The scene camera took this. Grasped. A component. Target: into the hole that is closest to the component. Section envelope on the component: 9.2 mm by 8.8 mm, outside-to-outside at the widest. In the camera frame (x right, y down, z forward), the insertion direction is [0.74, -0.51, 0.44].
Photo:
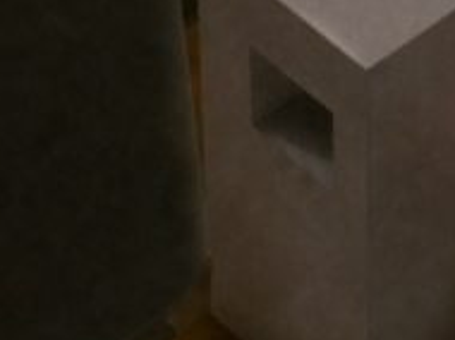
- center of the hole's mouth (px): x=291, y=119
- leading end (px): x=180, y=262
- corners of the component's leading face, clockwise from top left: x=152, y=213, x=213, y=252, x=209, y=311, x=148, y=271
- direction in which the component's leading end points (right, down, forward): [0.66, -0.46, 0.60]
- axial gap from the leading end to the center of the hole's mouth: 2.01 cm
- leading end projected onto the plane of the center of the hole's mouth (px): x=314, y=170
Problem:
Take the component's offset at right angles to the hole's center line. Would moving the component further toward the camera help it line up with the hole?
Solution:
Yes
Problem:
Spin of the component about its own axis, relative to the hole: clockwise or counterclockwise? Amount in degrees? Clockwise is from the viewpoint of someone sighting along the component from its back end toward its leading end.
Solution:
2.4° counterclockwise
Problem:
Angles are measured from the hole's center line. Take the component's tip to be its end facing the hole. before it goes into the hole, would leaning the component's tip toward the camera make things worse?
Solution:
no
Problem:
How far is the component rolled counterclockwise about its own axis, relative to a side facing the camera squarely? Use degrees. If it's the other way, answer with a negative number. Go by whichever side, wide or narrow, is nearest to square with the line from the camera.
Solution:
35.6
